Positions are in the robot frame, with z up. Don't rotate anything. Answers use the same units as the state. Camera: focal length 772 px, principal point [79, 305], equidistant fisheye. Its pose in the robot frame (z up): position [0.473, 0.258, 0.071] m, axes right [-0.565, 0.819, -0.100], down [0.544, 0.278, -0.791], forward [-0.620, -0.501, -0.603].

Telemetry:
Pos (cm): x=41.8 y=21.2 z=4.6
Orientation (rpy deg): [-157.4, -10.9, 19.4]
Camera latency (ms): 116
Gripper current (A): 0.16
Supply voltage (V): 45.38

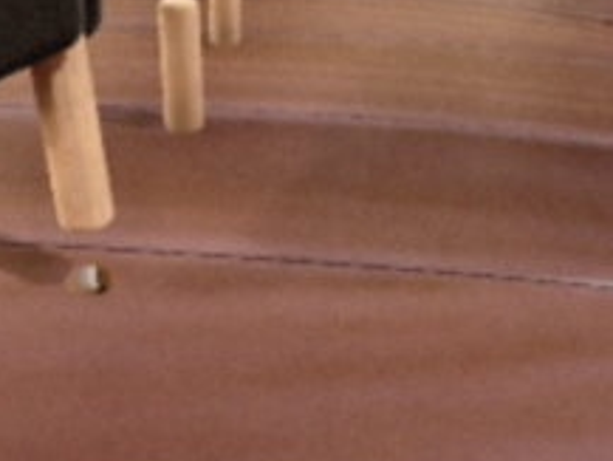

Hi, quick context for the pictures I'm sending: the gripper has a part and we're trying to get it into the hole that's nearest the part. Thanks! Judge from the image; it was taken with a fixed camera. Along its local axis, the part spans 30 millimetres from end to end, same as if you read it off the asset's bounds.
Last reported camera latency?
116 ms
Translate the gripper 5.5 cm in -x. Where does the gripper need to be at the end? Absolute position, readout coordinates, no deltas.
x=36.3 y=21.2 z=4.6
